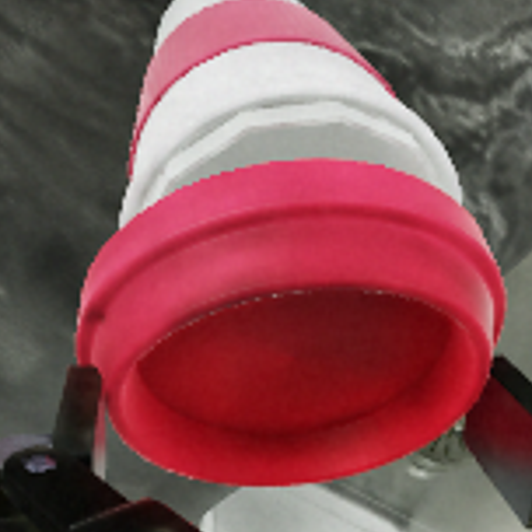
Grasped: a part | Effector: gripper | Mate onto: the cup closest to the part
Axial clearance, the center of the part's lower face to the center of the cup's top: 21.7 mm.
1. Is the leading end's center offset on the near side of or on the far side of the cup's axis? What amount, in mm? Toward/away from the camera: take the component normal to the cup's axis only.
5 mm to the near side
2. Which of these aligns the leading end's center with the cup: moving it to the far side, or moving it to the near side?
far side
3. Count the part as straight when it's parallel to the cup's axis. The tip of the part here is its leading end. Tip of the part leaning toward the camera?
Yes
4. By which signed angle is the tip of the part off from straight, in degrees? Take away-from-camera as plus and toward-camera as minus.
-13°
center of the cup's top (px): [302, 269]
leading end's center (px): [289, 315]
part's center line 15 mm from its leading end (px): [297, 372]
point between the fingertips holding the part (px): [287, 382]
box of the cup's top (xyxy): [136, 118, 457, 389]
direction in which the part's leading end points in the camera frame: [-0.03, -0.67, 0.74]
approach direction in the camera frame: [-0.05, -0.47, 0.88]
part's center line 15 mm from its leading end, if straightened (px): [300, 360]
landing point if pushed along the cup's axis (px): [275, 259]
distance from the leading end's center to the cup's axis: 7 mm
